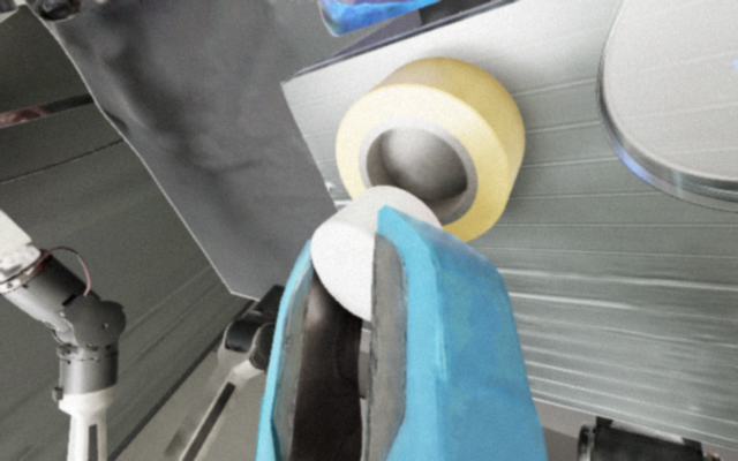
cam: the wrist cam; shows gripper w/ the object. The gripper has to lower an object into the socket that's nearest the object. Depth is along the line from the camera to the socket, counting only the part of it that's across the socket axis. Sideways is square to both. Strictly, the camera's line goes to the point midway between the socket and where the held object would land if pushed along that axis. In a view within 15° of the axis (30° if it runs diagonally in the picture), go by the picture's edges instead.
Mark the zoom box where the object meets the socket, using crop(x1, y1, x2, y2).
crop(310, 50, 580, 320)
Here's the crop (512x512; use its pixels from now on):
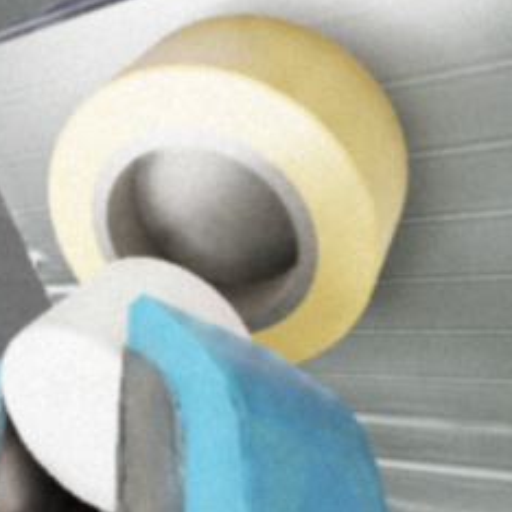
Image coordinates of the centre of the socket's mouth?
(196, 241)
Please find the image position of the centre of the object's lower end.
(164, 353)
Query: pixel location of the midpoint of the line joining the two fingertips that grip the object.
(120, 341)
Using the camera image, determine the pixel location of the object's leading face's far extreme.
(125, 407)
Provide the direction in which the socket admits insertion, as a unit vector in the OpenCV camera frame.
[0.45, -0.62, 0.65]
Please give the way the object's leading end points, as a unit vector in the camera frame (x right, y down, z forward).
[0.58, -0.48, 0.66]
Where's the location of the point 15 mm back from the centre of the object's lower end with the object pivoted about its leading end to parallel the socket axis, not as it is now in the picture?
(130, 406)
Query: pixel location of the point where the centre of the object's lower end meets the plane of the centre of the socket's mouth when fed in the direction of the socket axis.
(213, 278)
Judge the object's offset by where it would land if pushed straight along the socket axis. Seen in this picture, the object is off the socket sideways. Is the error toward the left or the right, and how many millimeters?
Toward the right, 7 mm
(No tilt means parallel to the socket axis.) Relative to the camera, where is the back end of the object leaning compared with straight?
Toward the camera
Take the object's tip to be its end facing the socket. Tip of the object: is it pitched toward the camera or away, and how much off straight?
Away, 2°
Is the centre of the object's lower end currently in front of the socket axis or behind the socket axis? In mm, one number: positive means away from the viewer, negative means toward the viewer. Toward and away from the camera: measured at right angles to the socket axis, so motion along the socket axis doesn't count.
6
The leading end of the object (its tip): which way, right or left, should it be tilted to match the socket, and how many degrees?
Left, 11°
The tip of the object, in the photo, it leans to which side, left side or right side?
right
